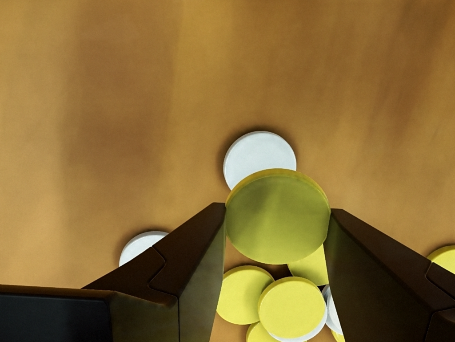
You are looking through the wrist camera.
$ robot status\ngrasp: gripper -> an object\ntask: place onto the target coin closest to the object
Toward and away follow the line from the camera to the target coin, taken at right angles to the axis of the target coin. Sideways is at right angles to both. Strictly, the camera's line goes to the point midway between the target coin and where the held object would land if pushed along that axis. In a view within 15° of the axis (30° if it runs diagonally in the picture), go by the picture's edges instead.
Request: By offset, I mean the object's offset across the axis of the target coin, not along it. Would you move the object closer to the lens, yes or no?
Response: No
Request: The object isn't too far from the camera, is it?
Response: No, it isn't.
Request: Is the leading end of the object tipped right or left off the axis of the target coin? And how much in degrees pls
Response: Right, 13 degrees
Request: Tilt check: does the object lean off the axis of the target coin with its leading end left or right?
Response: Right
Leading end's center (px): (276, 214)
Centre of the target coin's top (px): (260, 169)
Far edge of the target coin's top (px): (277, 197)
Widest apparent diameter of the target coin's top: 74 px
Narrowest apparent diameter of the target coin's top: 68 px
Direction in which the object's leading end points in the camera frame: [0.06, -0.44, 0.90]
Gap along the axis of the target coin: 46 mm
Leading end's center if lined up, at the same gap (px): (294, 222)
